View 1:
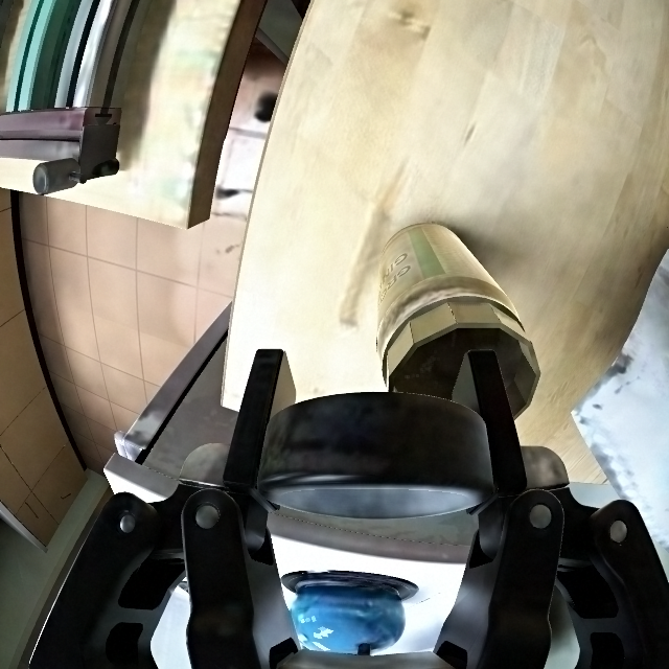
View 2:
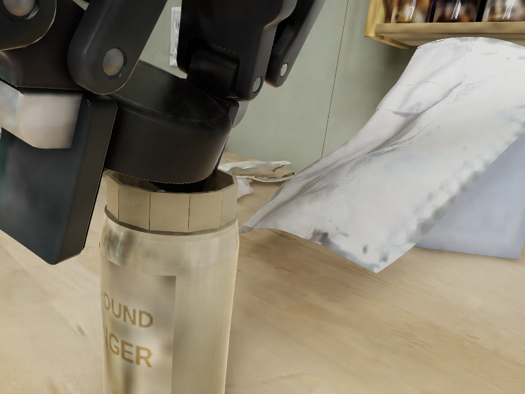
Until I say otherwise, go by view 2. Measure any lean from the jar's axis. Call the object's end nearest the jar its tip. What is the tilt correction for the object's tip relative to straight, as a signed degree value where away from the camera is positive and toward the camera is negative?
-12°
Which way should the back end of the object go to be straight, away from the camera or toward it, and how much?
Away from the camera, 12 degrees.
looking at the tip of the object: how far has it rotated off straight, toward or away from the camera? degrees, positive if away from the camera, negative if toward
+12°
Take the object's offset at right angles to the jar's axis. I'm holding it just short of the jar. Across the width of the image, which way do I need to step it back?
To the right.
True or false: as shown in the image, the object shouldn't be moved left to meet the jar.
True
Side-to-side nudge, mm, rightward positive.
14 mm
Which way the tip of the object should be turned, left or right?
It should be turned to the right.
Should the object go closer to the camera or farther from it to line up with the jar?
Farther
